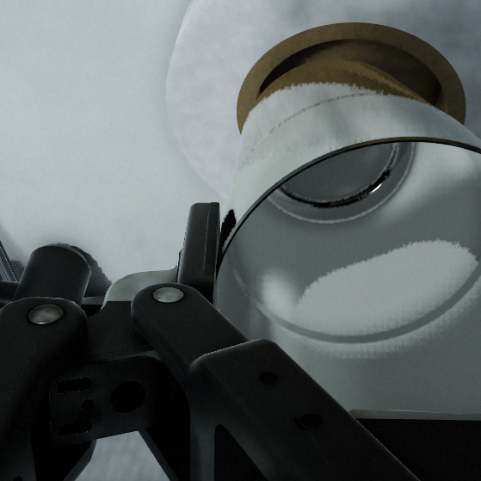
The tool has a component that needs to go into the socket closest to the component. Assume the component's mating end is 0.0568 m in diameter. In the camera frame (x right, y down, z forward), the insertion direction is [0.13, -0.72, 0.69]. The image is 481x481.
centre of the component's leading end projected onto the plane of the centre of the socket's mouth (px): [329, 114]
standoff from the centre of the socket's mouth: 12.7 mm
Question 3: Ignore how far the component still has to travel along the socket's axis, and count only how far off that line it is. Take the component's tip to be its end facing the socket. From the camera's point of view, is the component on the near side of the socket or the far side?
The near side.
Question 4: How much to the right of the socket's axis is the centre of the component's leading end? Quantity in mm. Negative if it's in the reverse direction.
-6.0
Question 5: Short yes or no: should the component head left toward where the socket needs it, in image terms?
No
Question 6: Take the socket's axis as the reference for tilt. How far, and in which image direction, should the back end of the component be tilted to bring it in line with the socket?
8° to the left
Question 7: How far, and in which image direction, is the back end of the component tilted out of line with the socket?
8° to the right
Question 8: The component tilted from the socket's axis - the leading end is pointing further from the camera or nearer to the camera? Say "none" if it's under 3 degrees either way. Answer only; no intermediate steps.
further
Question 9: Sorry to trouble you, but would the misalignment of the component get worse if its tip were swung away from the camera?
Yes
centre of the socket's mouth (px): [348, 118]
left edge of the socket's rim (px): [253, 116]
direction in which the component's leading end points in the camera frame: [0.00, -0.39, 0.92]
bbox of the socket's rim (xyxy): [254, 39, 446, 185]
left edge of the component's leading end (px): [250, 142]
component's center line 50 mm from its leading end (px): [352, 204]
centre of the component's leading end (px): [328, 140]
